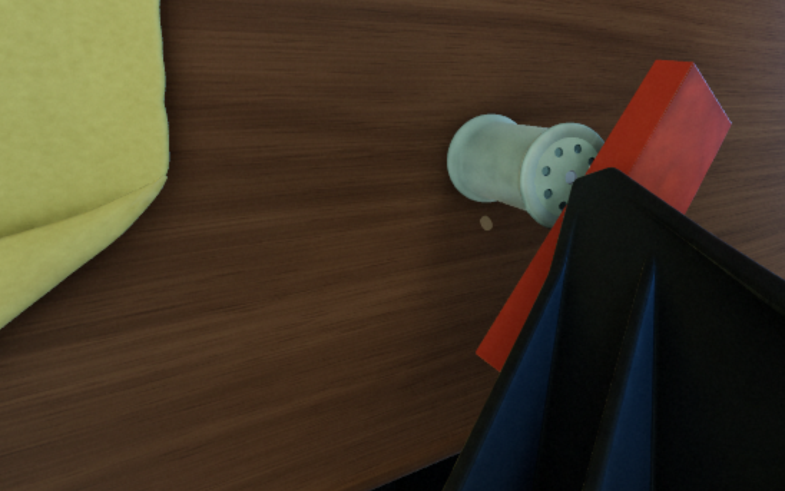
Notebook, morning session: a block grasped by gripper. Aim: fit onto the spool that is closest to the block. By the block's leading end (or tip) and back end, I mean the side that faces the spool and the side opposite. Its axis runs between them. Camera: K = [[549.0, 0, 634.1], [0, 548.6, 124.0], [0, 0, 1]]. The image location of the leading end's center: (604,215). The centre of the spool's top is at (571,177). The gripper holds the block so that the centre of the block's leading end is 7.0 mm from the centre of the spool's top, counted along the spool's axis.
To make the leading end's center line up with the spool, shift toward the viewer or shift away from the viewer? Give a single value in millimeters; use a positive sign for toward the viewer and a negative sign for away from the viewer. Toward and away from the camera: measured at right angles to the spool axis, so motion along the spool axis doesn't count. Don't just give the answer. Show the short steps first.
Leading end at (604,215), spool at (571,177)
Gap along the axis ≈ 7.0 mm
Pushed straight on, it lands at (588,210)
Its miss has a component of 26.3 px away from the viewer
Scale that way ≈ 2.96 px/mm
Offset = 26.3 / 2.96 = 8.9 mm
Answer: 8.9
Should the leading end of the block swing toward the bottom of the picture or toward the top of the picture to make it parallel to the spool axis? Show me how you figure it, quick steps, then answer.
Leading end at (604,215)
10 mm back along its center line: (631,224)
If it were straight, that would be at (627,222)
The difference has a component of 1.3 px toward the bottom of the picture
At about 3.98 px/mm, that's 1.3 / 3.98 = 0.3 mm
Its back end leans asin(0.3 / 10) = 2° that way, so its leading end points toward the top of the picture
Answer: down
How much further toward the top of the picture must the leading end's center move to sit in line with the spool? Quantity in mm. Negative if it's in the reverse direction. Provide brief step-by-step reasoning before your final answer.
Leading end at (604,215), spool at (571,177)
Gap along the axis ≈ 7.0 mm
Pushed straight on, it lands at (588,210)
Its miss has a component of 27.7 px toward the bottom of the picture
Scale that way ≈ 3.69 px/mm
Offset = 27.7 / 3.69 = 7.5 mm
Answer: 7.5
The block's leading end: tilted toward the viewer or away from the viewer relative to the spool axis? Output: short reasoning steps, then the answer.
Leading end at (604,215)
10 mm back along its center line: (631,224)
If it were straight, that would be at (627,222)
The difference has a component of 4.3 px away from the viewer
At about 2.93 px/mm, that's 4.3 / 2.93 = 1.5 mm
Its back end leans asin(1.5 / 10) = 9° that way, so its leading end points toward the viewer
Answer: toward
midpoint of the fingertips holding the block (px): (625,202)
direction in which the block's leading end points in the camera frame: [-0.74, -0.13, 0.67]
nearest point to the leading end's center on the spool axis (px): (586,180)
